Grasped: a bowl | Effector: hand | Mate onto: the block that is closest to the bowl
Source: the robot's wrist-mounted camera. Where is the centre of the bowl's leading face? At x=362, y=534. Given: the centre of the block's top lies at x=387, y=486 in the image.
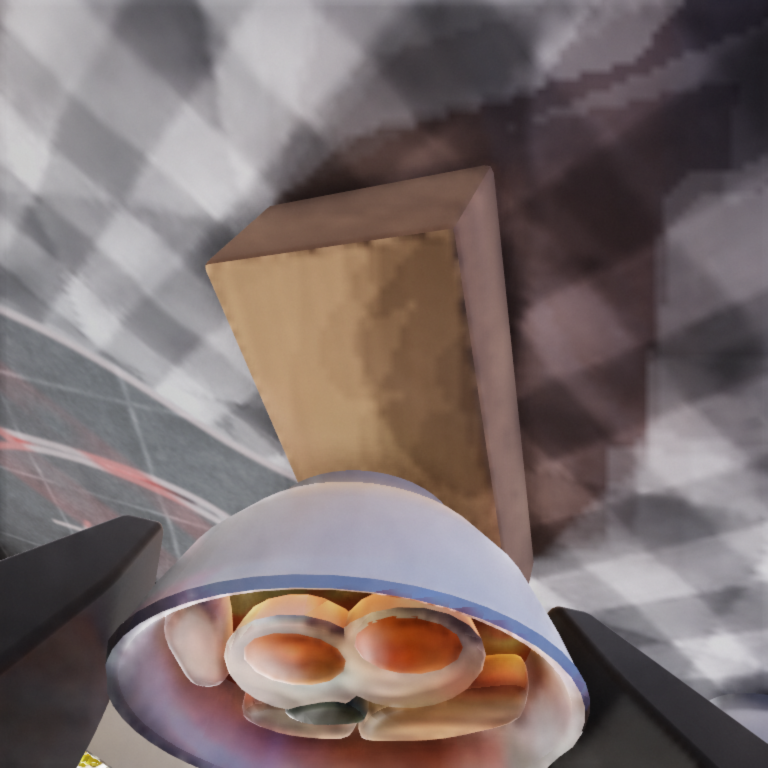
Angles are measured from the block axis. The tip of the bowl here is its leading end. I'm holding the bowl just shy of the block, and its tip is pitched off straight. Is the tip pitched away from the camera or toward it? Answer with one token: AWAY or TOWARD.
AWAY
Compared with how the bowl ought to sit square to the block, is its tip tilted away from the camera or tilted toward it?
Away from the camera
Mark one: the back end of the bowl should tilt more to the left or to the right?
left
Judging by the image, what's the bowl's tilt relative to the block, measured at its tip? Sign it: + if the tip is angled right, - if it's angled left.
-15.6°
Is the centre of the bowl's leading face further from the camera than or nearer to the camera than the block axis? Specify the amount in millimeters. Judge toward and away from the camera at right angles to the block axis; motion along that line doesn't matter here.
0 mm
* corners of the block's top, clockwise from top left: x=189, y=245, x=455, y=230, x=525, y=654, x=352, y=616
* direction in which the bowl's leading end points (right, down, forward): [0.06, -0.64, 0.77]
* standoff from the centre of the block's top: 8 mm
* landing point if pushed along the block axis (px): x=384, y=486
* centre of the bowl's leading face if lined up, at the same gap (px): x=364, y=534
